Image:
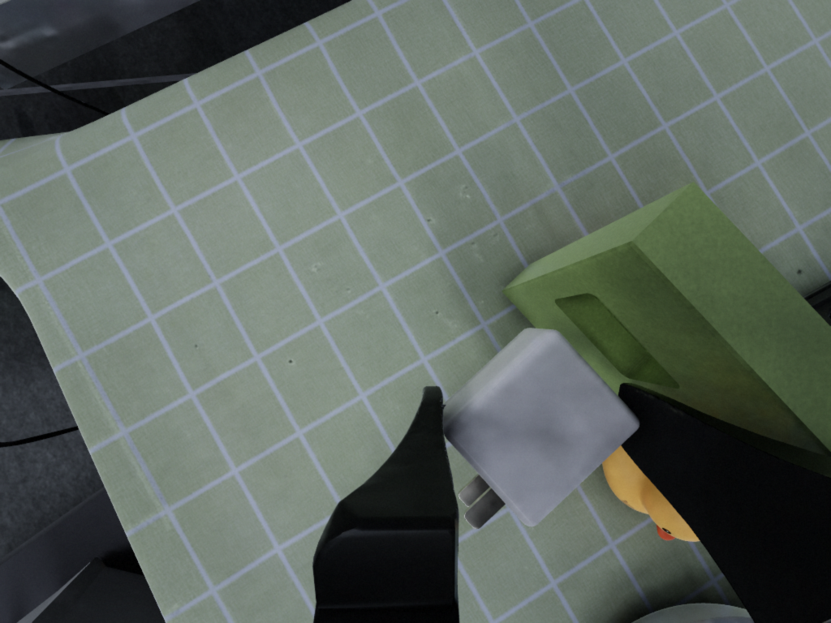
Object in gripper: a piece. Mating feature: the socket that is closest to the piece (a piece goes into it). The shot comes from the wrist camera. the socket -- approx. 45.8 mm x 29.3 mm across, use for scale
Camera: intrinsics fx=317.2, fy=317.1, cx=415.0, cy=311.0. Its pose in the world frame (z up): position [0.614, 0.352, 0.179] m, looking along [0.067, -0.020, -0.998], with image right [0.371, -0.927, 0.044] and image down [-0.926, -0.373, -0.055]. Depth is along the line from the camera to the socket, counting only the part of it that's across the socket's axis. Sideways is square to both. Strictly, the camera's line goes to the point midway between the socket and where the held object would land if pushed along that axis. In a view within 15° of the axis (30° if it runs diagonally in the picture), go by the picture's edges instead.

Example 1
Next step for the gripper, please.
Shift the piece 4 mm farther from the camera. Then slide it straight in.

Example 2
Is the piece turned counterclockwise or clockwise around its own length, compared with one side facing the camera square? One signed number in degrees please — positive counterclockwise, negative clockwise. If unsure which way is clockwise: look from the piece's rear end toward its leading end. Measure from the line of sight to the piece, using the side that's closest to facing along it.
-25

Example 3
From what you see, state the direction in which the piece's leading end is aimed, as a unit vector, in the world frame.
[0.90, -0.44, 0.04]

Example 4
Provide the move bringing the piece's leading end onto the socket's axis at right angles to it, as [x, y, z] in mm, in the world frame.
[-0.8, -1.6, -3.6]

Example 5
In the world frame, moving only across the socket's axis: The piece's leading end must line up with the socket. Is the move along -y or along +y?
-y

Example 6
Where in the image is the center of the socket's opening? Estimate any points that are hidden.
(610, 339)

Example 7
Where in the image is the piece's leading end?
(581, 368)

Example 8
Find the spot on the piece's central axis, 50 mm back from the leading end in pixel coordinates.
(482, 460)

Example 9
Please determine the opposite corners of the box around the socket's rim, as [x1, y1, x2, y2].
[551, 292, 684, 390]

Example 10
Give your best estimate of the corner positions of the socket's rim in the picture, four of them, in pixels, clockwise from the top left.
(551, 299), (592, 292), (684, 390), (624, 377)

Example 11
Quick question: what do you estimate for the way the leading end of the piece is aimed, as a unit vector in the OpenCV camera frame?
[0.74, -0.67, 0.03]

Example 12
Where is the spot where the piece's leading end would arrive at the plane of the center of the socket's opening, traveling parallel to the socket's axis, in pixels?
(613, 336)

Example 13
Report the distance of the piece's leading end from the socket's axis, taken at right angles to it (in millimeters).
4 mm
